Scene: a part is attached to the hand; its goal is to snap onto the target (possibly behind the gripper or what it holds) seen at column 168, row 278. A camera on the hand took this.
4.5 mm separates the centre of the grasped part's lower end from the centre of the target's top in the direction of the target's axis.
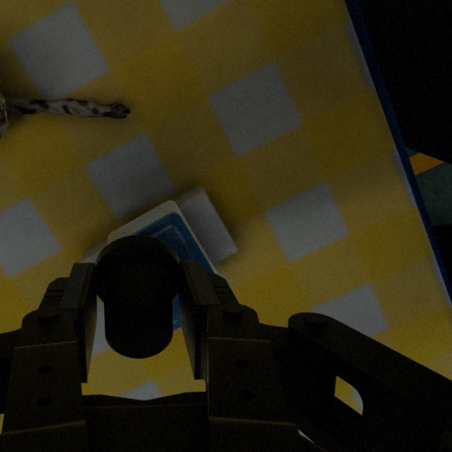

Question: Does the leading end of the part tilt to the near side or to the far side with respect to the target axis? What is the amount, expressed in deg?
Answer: near side, 10°
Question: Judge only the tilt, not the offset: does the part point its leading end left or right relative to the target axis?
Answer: right
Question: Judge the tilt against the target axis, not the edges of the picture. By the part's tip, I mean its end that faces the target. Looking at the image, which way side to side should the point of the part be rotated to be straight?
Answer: Left
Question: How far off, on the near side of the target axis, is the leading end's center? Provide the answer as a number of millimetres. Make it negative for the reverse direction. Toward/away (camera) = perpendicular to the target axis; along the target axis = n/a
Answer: 7.5
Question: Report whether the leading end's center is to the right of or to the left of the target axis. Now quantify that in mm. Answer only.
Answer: left, 11.0 mm
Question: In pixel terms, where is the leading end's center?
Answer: (137,269)
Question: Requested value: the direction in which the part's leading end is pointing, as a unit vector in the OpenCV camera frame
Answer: [-0.03, -0.50, 0.86]
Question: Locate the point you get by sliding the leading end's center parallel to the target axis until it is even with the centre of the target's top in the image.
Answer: (137,263)
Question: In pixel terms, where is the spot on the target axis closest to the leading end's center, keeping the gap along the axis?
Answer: (169,284)
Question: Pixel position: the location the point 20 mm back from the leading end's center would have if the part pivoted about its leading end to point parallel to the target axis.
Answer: (139,298)
